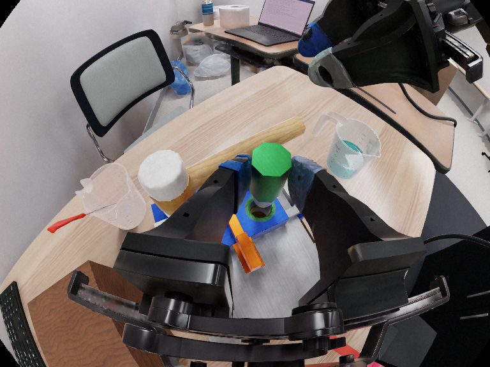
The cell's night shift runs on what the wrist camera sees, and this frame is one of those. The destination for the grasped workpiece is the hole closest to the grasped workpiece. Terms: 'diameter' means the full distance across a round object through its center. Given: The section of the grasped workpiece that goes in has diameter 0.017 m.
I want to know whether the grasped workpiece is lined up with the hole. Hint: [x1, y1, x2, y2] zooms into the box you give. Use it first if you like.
[210, 130, 310, 230]
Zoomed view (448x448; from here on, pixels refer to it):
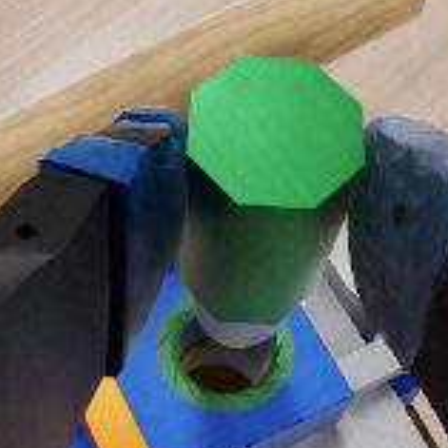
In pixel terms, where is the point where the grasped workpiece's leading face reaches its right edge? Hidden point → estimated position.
[277, 318]
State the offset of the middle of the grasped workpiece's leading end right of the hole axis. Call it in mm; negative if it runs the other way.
1
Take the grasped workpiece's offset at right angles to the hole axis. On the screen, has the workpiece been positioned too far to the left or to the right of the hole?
It has been positioned too far to the right.
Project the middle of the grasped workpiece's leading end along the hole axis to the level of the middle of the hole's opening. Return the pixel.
[234, 333]
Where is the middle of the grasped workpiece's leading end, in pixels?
[238, 311]
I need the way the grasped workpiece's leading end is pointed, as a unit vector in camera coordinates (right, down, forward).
[0.01, 0.43, 0.90]
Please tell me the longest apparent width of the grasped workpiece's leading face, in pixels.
81 px
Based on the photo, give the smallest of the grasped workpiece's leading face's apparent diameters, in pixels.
75 px
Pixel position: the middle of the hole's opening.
[225, 347]
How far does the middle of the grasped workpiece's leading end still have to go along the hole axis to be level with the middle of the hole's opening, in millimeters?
10 mm
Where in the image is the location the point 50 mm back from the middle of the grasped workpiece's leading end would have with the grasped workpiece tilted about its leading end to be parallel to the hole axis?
[266, 151]
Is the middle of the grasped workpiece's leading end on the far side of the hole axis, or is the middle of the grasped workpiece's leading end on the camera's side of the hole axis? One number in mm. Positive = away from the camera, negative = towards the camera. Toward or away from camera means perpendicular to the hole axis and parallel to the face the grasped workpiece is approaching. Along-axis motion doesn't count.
3
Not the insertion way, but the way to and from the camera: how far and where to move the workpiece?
3 mm closer to the camera
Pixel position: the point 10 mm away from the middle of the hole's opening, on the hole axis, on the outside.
[229, 325]
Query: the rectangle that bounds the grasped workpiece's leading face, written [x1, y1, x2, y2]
[198, 275, 278, 349]
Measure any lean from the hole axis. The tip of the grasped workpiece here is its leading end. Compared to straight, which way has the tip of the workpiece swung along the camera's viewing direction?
Away from the camera
